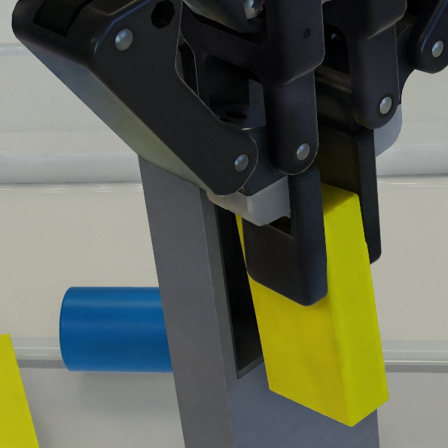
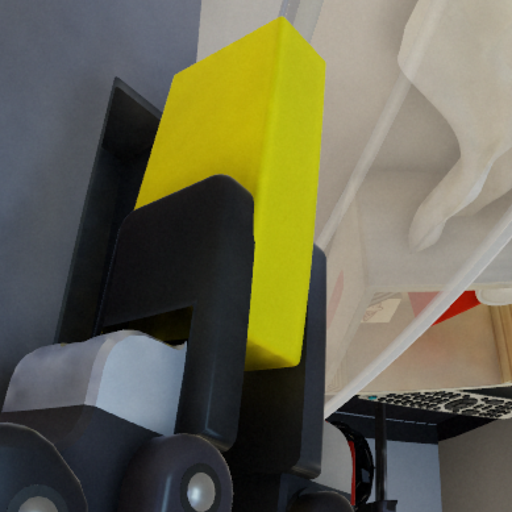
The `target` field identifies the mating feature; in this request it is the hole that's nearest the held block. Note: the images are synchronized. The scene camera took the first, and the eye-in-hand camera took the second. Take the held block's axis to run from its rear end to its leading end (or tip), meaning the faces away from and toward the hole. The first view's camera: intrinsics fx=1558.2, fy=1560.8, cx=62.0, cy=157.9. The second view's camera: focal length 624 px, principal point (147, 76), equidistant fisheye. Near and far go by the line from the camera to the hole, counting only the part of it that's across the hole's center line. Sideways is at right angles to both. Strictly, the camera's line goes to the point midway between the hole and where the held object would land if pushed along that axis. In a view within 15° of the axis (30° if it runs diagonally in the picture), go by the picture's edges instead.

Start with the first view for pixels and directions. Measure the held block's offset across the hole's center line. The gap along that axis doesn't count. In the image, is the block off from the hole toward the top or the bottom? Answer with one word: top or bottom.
bottom
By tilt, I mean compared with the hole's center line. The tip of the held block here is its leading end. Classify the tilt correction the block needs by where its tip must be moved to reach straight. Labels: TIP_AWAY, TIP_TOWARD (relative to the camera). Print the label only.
TIP_TOWARD
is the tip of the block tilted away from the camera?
yes
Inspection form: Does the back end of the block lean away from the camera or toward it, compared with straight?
The back end leans 5.6° toward the camera.
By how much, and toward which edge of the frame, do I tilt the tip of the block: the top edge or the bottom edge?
5.3° toward the top edge
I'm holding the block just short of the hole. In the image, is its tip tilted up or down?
Down
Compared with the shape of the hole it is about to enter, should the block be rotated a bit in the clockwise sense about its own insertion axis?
No
